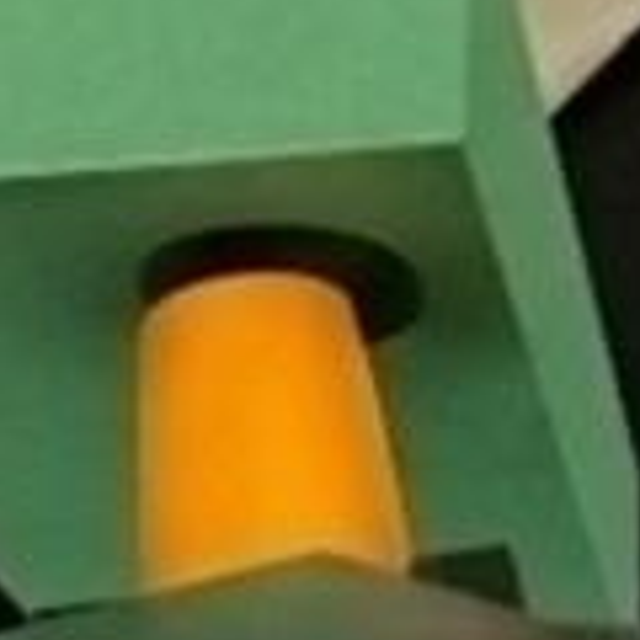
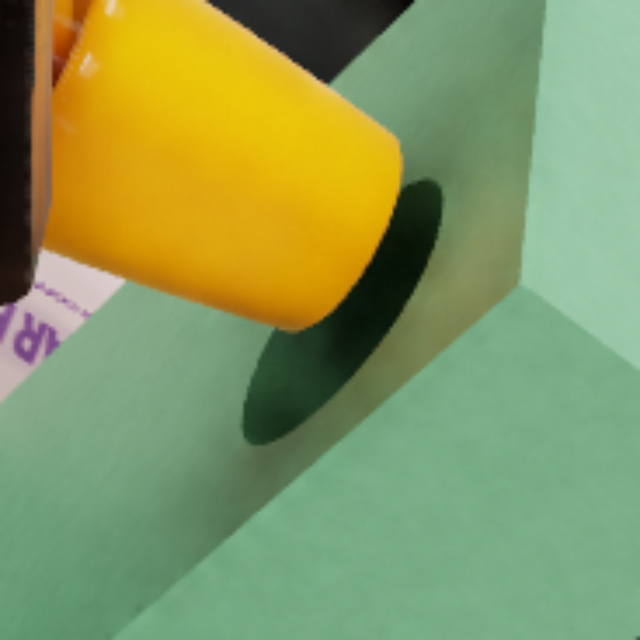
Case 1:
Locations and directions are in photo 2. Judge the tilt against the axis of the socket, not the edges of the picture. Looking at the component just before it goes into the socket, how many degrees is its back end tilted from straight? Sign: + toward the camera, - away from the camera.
+4°
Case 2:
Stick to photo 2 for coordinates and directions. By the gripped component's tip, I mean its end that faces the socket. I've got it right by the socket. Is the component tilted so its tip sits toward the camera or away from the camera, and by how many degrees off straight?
Tip away from the camera, 4°
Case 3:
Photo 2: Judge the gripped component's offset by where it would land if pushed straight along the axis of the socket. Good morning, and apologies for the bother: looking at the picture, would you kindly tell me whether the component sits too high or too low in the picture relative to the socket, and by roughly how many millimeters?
Too high, by 4 mm
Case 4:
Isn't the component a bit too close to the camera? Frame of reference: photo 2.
Yes
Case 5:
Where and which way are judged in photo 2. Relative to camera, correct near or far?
Far
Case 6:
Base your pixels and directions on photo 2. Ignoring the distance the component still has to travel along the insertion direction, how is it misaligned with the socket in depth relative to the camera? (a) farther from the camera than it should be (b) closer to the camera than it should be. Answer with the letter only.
b
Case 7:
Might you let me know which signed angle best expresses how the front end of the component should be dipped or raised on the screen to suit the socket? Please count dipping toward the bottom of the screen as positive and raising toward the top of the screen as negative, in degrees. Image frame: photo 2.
+8°
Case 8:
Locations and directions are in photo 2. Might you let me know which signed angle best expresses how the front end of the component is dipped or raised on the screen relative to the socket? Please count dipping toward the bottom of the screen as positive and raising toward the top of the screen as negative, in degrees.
-8°
